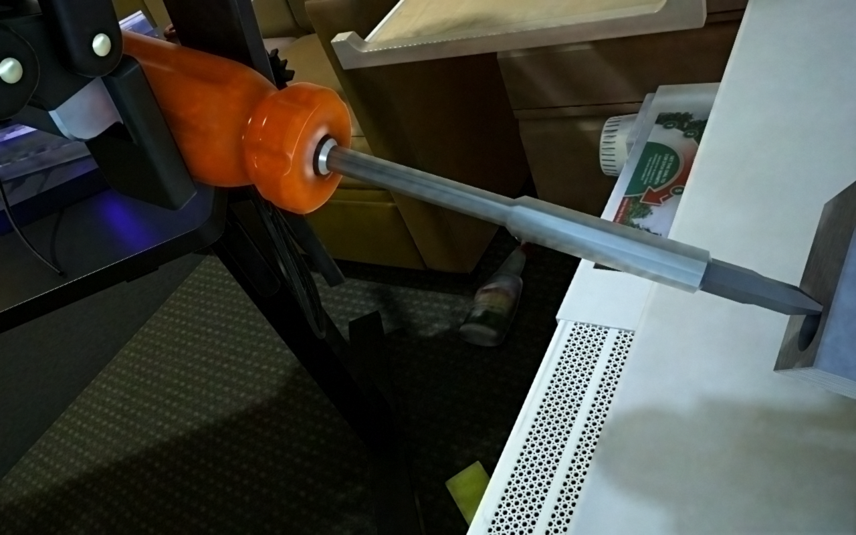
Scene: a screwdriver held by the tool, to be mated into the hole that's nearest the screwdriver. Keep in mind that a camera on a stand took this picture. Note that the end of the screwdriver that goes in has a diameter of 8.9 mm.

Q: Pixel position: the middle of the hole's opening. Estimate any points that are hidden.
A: (809, 326)

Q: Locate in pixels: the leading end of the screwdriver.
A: (820, 309)

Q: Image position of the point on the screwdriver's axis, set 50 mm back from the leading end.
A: (560, 228)

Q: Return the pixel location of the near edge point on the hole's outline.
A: (817, 329)

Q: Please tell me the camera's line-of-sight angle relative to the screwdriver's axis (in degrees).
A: 74.4°

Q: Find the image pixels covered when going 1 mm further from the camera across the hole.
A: 1.5

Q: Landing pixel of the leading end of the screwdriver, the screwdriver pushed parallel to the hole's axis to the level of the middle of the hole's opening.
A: (828, 311)

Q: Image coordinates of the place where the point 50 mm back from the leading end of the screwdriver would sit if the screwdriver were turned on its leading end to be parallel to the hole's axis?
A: (559, 230)

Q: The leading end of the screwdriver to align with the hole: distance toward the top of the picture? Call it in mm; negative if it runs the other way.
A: -3.7

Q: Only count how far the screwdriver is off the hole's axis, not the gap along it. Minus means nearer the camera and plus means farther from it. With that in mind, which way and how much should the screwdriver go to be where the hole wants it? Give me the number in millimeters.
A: +7.6 mm

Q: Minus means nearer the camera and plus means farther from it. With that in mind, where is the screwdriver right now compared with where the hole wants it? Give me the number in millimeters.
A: -7.6 mm

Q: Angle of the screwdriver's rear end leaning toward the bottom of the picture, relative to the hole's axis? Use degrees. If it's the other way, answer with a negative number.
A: -0.4

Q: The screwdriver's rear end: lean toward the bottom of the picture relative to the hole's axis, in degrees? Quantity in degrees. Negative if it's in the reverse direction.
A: -0.4
